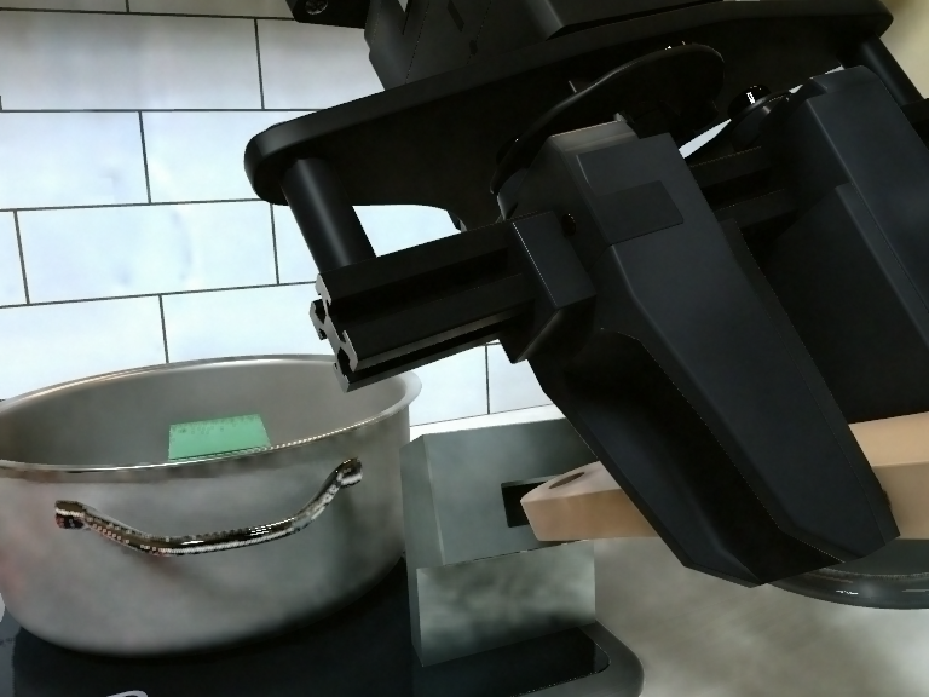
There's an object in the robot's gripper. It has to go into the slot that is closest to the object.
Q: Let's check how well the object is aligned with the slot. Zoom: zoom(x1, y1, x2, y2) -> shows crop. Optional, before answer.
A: zoom(440, 410, 660, 630)
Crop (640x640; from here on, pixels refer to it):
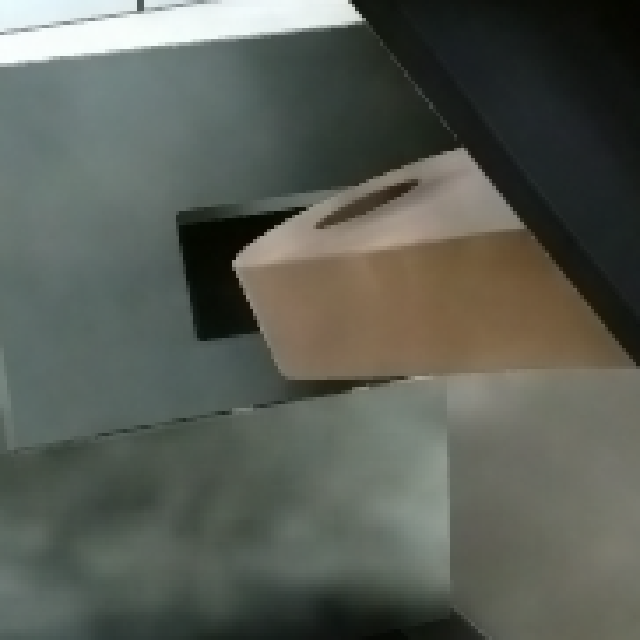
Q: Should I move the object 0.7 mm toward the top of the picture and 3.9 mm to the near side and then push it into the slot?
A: Not yet. That move goes the wrong way. Swing the object's tail end 4° toward the top of the picture, pivoting on its leading end. Roll it 17° clockwise, as seen from its tail end. Shift the object 0.7 mm toward the top of the picture and 3.9 mm to the far side. Then slide it straight in.
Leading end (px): [327, 264]
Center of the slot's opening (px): [314, 256]
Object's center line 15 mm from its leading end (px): [432, 256]
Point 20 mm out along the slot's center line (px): [443, 225]
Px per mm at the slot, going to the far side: 12.4
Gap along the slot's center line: 9.7 mm
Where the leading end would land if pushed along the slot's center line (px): [269, 277]
